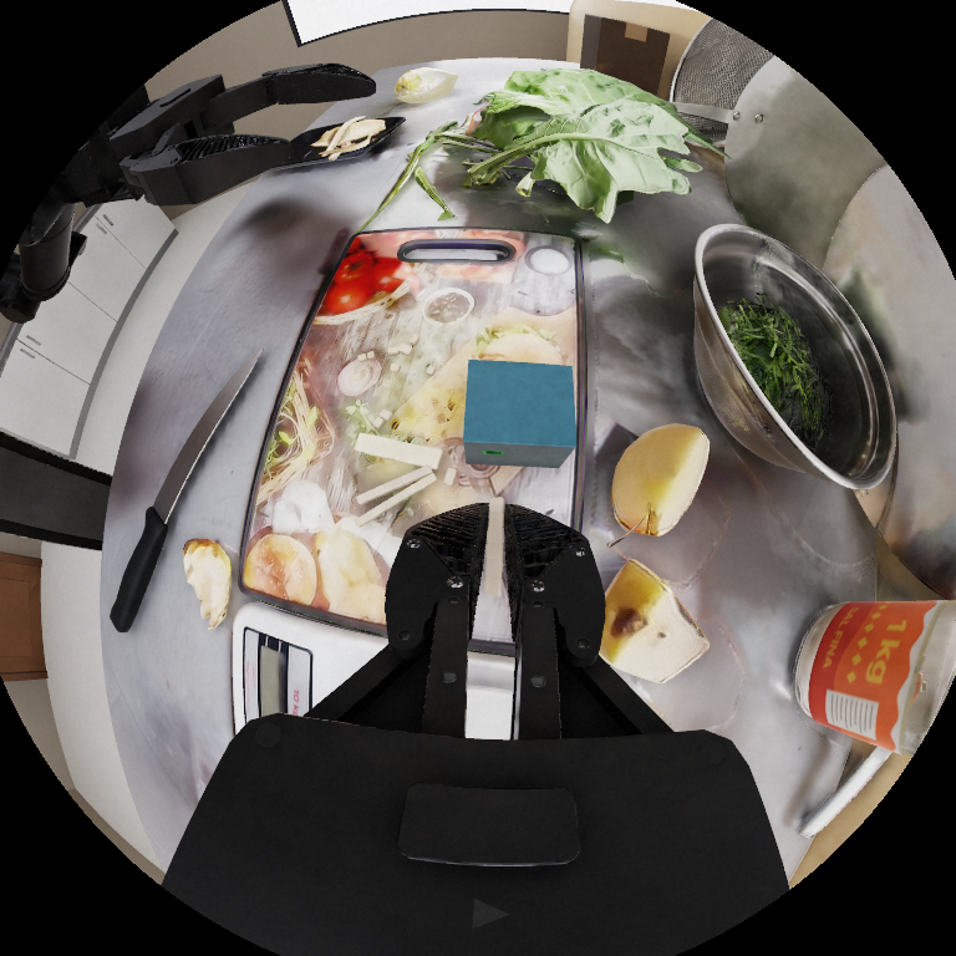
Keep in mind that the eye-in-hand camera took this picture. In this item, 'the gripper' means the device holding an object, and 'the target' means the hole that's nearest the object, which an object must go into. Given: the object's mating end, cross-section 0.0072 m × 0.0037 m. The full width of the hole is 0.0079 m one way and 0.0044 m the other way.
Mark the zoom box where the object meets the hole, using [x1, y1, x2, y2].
[430, 430, 570, 570]
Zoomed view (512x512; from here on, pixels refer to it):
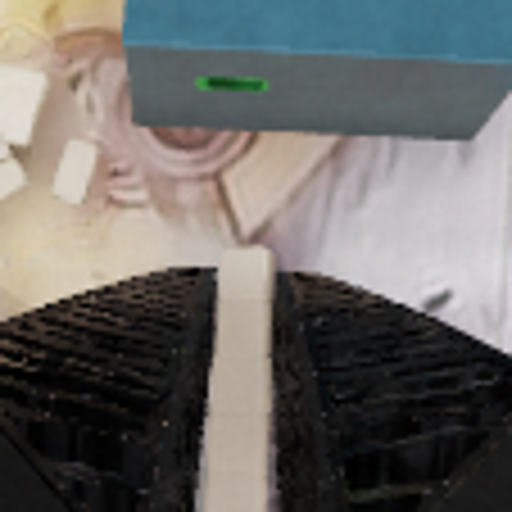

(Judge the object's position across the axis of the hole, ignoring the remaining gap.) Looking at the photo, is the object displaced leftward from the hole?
No

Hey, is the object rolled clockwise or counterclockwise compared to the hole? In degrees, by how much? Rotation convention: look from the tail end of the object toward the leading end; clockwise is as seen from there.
Unclear from this view: probably between 13° counterclockwise and 51° counterclockwise. I'd look again from closer, or from another side.

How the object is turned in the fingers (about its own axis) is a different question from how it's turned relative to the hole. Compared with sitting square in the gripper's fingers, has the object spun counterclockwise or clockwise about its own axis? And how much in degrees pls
Can't tell exactly from this view: probably between 6° counterclockwise and 45° counterclockwise. A closer look or another angle would help.

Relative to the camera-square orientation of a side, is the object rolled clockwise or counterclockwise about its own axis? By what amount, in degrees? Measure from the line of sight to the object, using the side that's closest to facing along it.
Unclear from this view: probably between 5° clockwise and 33° counterclockwise. A closer look or another angle would help.
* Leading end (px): [247, 248]
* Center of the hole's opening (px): [232, 84]
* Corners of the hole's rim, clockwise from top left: [203, 77], [262, 80], [261, 90], [203, 87]
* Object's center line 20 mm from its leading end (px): [240, 402]
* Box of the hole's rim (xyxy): [203, 77, 262, 90]
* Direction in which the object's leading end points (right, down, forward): [0.06, -0.97, 0.25]
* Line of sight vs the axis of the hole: 72°

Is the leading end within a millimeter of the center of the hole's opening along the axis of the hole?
No
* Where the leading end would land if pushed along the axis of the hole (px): [253, 84]
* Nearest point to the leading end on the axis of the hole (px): [226, 248]
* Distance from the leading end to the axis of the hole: 3 mm
